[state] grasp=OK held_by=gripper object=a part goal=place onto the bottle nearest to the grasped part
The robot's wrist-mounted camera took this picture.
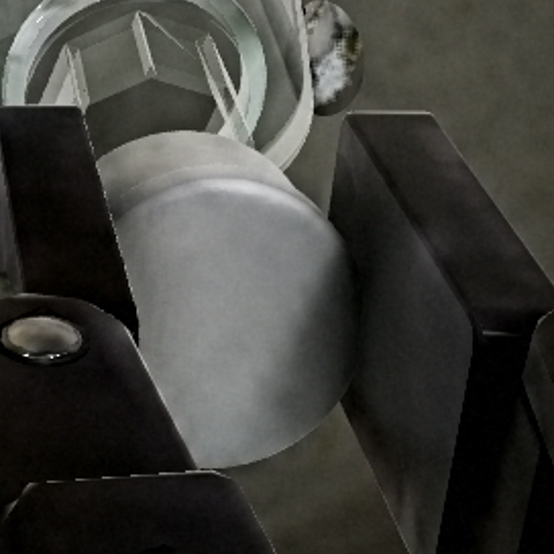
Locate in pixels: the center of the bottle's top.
(150, 157)
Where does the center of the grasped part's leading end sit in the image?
(176, 263)
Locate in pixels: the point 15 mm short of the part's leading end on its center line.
(208, 316)
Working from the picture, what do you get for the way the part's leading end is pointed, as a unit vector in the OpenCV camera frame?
[0.01, -0.33, 0.95]
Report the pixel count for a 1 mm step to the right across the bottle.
11.6
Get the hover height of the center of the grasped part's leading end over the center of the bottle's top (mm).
11 mm
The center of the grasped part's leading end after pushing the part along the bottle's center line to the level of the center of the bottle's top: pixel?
(161, 202)
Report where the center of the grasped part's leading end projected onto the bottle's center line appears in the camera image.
(164, 216)
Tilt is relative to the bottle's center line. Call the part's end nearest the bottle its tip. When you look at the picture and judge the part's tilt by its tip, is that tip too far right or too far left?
The tip is too far left.
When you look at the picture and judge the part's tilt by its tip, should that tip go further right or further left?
The tip should go further right.
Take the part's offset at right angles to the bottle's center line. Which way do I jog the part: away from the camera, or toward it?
toward
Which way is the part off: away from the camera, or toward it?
away
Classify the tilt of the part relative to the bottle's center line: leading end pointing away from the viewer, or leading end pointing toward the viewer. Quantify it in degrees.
away, 14°
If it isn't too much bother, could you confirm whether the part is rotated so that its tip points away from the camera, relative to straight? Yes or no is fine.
Yes
